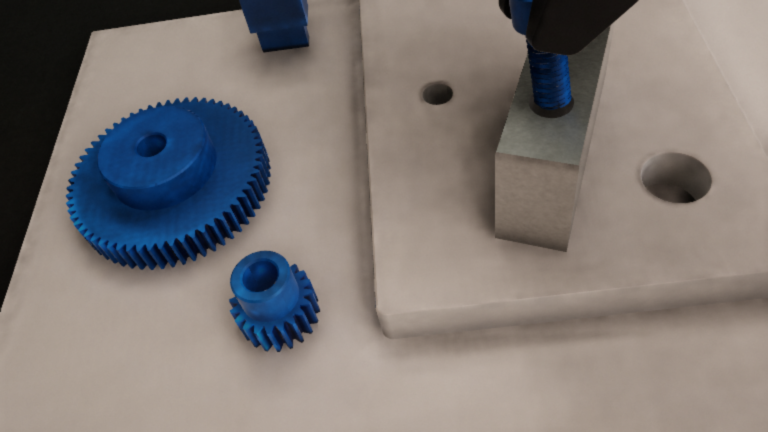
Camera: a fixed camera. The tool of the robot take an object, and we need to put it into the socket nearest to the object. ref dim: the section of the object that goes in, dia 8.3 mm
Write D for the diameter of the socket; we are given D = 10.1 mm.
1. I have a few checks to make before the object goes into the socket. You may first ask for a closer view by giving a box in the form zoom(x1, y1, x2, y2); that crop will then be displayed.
zoom(500, 40, 610, 150)
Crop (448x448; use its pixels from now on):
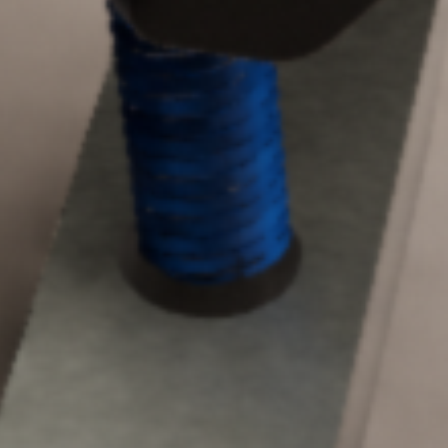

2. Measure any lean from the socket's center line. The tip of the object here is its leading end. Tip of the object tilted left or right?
Right

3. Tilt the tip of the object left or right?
Left
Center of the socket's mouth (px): [209, 253]
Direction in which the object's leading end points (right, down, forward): [0.26, 0.70, 0.67]

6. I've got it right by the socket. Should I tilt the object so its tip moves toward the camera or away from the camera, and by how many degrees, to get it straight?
Tip away from the camera, 7°

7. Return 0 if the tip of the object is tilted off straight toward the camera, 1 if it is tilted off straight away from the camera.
0
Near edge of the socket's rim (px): [203, 318]
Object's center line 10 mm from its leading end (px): [197, 90]

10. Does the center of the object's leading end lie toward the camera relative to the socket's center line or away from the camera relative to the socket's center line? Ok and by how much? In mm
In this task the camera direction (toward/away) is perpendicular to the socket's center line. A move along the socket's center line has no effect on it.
Toward, 0.6 mm

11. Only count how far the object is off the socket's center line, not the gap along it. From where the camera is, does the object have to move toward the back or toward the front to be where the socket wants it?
back
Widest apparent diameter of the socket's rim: 185 px
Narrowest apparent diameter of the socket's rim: 127 px
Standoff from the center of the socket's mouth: 1.4 mm
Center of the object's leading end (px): [215, 243]
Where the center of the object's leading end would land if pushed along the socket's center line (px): [213, 261]
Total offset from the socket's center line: 0.7 mm
